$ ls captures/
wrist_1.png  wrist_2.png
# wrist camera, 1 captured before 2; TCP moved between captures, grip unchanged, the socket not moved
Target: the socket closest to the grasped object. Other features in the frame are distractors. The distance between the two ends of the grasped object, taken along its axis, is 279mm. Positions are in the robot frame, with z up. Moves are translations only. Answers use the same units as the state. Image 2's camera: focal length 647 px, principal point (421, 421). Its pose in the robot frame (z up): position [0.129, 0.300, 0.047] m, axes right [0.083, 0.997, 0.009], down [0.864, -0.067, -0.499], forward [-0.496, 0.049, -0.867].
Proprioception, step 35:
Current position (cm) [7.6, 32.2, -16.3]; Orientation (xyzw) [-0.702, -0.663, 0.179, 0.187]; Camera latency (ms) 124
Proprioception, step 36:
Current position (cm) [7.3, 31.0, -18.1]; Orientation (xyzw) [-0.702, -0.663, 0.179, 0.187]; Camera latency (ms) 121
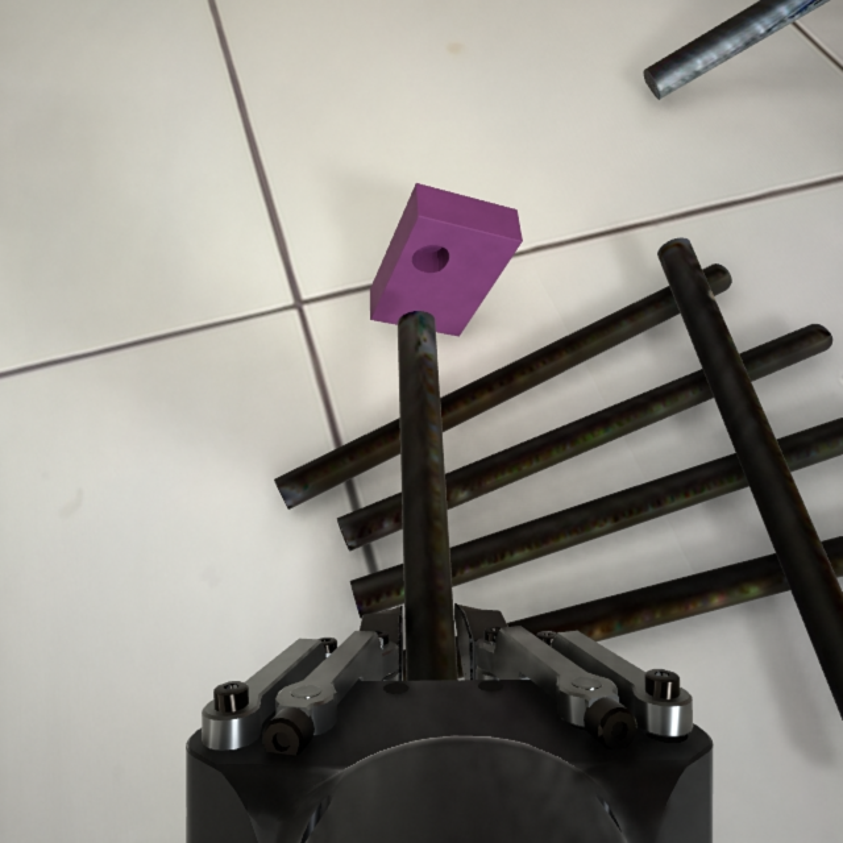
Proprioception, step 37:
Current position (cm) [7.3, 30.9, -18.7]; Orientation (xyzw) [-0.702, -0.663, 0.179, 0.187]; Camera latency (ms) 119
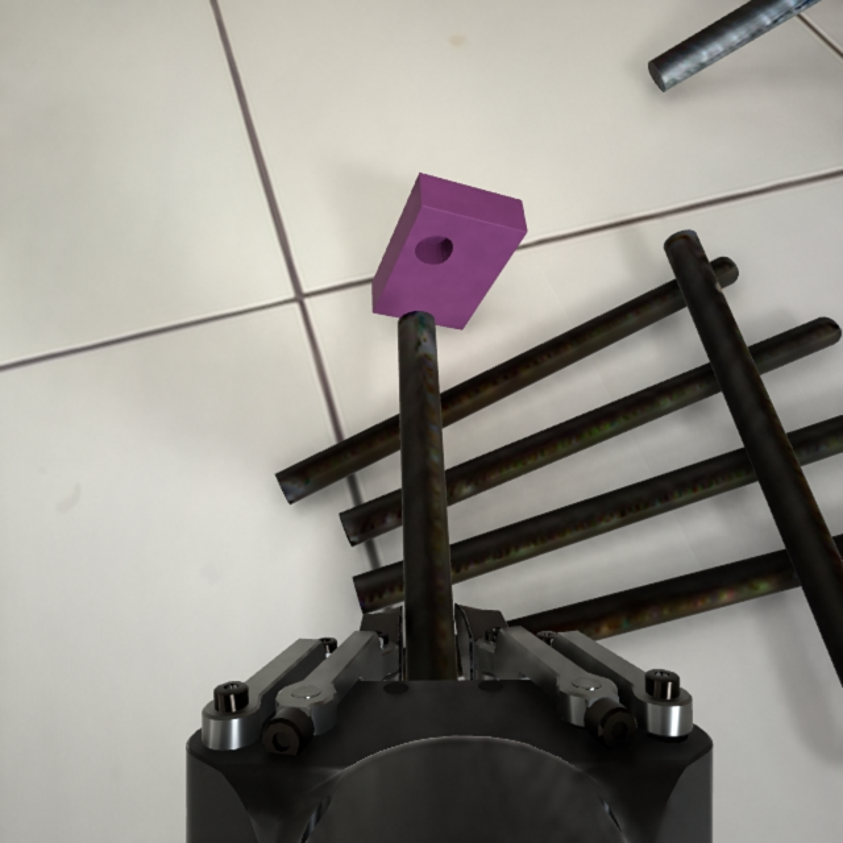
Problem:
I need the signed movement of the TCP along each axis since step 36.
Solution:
[0.0, -0.1, -0.6]

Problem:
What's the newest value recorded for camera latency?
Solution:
119 ms
